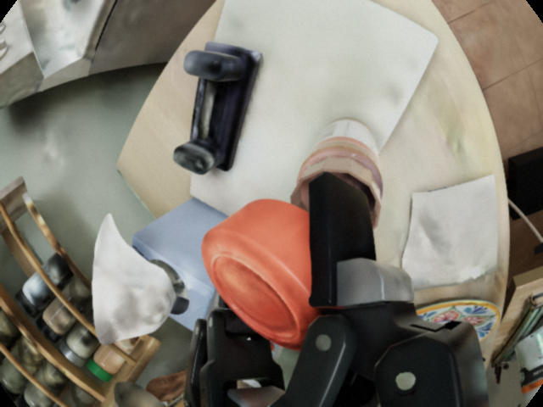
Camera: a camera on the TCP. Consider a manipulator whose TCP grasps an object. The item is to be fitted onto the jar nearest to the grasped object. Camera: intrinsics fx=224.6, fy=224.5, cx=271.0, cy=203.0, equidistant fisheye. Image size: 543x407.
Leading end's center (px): (288, 265)
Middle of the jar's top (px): (334, 211)
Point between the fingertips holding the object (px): (286, 210)
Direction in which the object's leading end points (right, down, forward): [0.62, -0.42, 0.67]
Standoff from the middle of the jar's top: 43.7 mm
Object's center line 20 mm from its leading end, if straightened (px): (268, 309)
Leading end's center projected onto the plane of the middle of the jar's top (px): (313, 203)
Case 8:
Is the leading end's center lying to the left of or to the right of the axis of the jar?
Left
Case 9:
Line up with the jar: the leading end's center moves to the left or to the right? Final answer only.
Right
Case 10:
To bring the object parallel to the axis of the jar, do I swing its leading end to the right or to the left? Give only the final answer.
Left
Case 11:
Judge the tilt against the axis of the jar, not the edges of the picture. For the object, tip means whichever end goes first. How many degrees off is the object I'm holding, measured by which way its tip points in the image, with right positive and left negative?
18°
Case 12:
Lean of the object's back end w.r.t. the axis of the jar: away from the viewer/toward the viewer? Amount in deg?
0°
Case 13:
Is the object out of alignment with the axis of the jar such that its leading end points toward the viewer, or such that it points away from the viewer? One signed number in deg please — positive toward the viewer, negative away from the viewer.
0
